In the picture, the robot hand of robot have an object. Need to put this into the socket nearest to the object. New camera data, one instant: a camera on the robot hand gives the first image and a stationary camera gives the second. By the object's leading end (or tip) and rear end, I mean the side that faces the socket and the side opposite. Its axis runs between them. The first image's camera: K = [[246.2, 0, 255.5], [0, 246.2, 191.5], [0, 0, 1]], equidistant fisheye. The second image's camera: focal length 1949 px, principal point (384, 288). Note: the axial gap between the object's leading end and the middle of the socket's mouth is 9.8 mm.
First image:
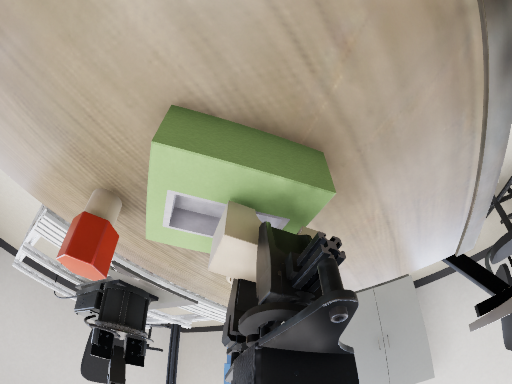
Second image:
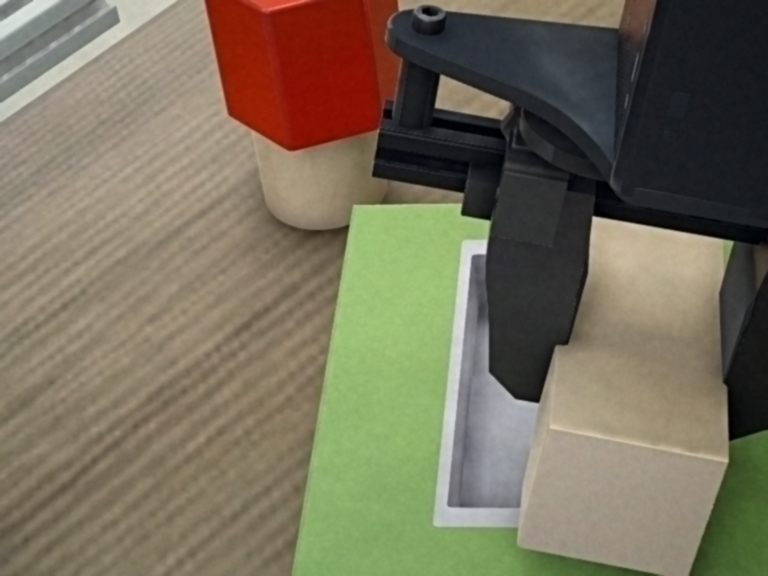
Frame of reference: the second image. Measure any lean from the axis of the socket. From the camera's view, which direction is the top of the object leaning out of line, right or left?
Right

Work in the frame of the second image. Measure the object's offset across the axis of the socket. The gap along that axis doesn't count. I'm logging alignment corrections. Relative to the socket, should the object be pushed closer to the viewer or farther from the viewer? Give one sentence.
It should be pushed farther from the viewer.

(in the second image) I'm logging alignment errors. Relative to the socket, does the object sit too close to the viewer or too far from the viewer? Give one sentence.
It sits too close to the viewer.

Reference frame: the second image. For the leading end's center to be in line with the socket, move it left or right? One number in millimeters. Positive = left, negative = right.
+10.4

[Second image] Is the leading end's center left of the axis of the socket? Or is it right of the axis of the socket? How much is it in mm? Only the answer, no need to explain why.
10.4 mm right

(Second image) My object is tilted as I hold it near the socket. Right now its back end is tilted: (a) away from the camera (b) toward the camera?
a

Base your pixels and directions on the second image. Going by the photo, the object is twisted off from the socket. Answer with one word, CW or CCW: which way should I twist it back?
CCW

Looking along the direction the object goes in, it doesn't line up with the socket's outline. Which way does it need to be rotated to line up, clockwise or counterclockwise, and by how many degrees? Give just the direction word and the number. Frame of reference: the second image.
counterclockwise 2

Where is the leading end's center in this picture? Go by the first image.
(268, 234)

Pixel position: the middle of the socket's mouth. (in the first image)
(223, 223)

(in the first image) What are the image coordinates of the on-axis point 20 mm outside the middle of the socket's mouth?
(220, 250)

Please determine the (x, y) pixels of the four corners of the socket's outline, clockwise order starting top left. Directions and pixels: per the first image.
(174, 194), (282, 219), (261, 245), (168, 226)

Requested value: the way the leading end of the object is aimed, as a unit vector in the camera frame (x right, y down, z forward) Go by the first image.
[0.01, -0.53, 0.85]

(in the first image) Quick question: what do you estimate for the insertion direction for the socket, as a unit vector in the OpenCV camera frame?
[-0.01, -0.73, 0.68]

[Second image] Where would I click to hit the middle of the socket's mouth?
(548, 372)

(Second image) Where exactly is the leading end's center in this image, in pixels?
(607, 441)

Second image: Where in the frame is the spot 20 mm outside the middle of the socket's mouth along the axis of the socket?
(543, 300)

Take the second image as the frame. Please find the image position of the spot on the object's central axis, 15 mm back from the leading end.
(626, 380)

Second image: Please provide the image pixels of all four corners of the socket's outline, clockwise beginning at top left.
(471, 254), (639, 252), (637, 509), (446, 507)

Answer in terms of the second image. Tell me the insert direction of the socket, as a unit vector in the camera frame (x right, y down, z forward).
[0.11, 0.72, 0.69]

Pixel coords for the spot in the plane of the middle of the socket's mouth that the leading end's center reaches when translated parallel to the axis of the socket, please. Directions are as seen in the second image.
(609, 476)

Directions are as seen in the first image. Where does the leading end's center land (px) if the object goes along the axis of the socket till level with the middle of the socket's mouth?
(268, 221)
